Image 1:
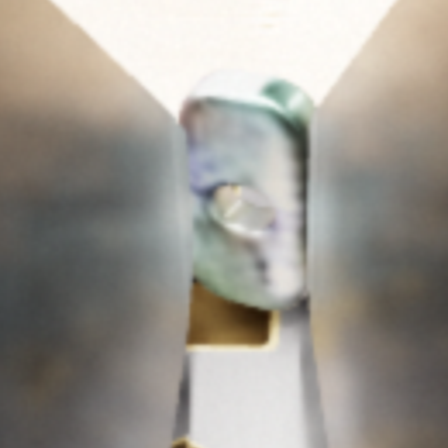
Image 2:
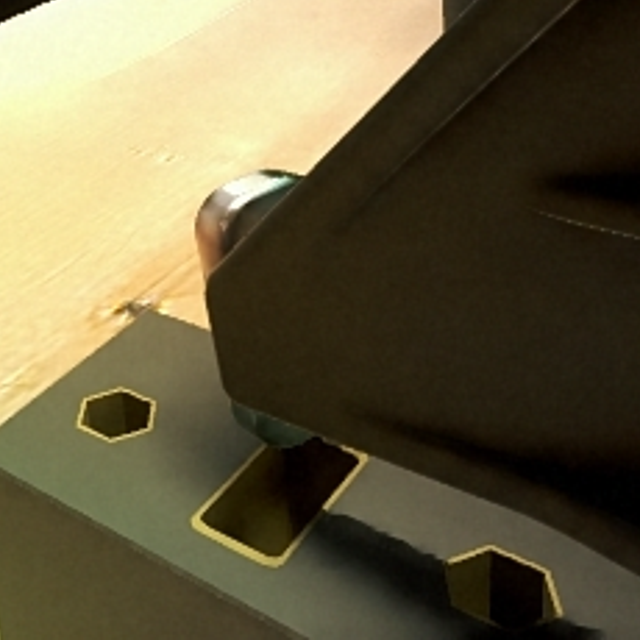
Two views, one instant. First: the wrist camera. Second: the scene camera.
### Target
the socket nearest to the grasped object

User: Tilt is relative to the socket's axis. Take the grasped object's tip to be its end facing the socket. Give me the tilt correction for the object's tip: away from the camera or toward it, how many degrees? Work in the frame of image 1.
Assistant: Away from the camera, 8.3°
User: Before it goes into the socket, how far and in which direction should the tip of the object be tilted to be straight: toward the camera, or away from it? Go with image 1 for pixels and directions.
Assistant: 8.3° away from the camera
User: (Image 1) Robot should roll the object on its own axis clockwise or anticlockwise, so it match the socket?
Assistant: anticlockwise
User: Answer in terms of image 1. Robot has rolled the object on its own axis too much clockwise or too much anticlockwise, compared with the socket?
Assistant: clockwise
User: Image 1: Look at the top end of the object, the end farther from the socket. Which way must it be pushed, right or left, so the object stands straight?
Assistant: Left
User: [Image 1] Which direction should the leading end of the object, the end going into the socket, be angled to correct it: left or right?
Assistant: right
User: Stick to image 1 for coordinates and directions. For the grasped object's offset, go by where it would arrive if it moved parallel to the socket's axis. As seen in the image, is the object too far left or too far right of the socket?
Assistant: Too far right
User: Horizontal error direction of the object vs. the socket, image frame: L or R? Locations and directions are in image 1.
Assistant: R
